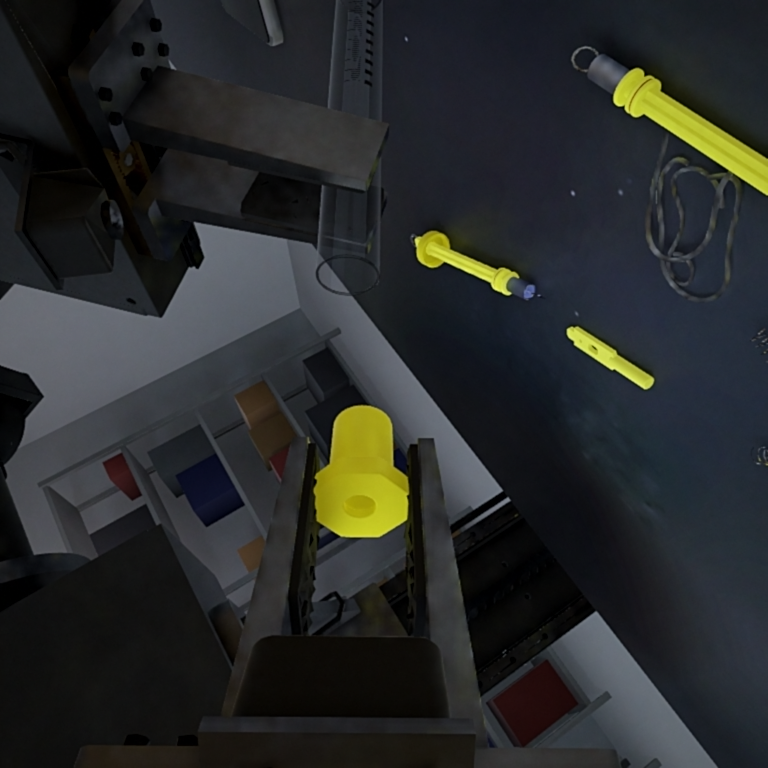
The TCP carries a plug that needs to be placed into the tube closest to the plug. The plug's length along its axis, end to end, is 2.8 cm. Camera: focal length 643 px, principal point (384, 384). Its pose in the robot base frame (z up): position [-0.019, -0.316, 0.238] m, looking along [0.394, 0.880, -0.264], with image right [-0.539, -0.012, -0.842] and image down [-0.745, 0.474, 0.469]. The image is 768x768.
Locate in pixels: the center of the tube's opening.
(347, 277)
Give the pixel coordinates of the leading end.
(363, 427)
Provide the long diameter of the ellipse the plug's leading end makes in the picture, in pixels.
58 px
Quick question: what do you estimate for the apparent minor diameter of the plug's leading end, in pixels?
43 px
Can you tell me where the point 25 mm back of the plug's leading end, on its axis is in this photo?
(360, 495)
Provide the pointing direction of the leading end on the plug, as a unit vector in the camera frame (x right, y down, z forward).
[0.00, -0.62, 0.79]
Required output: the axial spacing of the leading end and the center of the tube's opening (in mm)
43.6 mm
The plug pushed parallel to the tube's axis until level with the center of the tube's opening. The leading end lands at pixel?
(366, 297)
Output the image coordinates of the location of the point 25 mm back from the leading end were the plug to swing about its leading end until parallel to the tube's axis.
(360, 516)
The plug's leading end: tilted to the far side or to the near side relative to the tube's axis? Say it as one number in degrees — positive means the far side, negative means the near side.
23.6
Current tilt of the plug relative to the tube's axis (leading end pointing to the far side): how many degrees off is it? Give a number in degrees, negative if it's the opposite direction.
23.6
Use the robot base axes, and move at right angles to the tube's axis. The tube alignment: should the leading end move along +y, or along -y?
-y
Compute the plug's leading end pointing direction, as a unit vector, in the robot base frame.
[0.77, 0.40, -0.50]
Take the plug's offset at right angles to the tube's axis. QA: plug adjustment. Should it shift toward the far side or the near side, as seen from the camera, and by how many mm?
Near side, 9.6 mm
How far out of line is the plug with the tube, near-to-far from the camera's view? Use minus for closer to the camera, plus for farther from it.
+9.6 mm
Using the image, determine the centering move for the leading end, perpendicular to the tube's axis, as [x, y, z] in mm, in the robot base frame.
[2.9, -9.9, 4.5]
